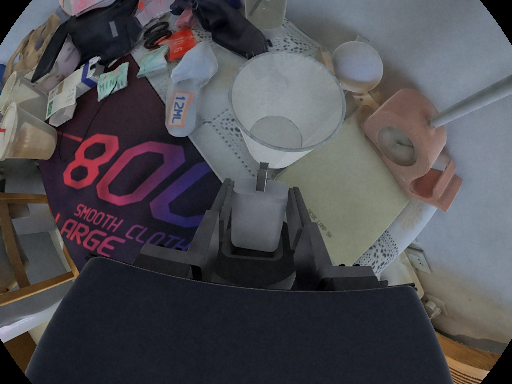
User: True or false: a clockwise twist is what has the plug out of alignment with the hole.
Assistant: True
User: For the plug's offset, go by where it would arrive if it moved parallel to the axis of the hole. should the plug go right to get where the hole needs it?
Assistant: no
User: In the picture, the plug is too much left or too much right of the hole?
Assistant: Too much right
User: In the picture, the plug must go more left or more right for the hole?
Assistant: More left
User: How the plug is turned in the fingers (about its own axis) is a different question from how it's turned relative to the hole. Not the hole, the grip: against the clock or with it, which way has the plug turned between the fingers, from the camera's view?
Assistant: with
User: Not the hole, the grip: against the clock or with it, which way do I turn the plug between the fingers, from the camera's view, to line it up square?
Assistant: against
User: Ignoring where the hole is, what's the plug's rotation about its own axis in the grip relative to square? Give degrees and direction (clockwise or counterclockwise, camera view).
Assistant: 6° clockwise
